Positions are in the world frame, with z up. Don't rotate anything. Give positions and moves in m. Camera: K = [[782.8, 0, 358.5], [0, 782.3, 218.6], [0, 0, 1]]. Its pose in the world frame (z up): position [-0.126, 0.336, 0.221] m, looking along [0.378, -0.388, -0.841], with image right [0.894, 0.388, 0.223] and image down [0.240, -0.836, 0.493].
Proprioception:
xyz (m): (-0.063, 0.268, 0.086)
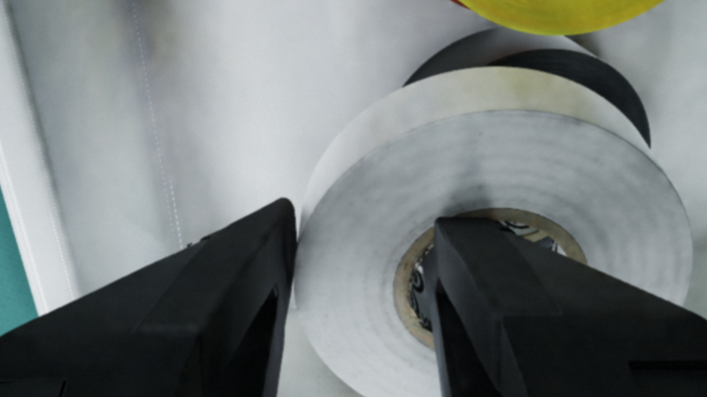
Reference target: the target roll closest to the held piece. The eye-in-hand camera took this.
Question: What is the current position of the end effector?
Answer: (-0.063, 0.268, 0.086)
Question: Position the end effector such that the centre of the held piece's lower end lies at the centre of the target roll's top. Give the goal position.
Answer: (-0.042, 0.274, 0.062)
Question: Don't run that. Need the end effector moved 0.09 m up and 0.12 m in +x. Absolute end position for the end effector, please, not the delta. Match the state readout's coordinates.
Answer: (0.057, 0.268, 0.176)
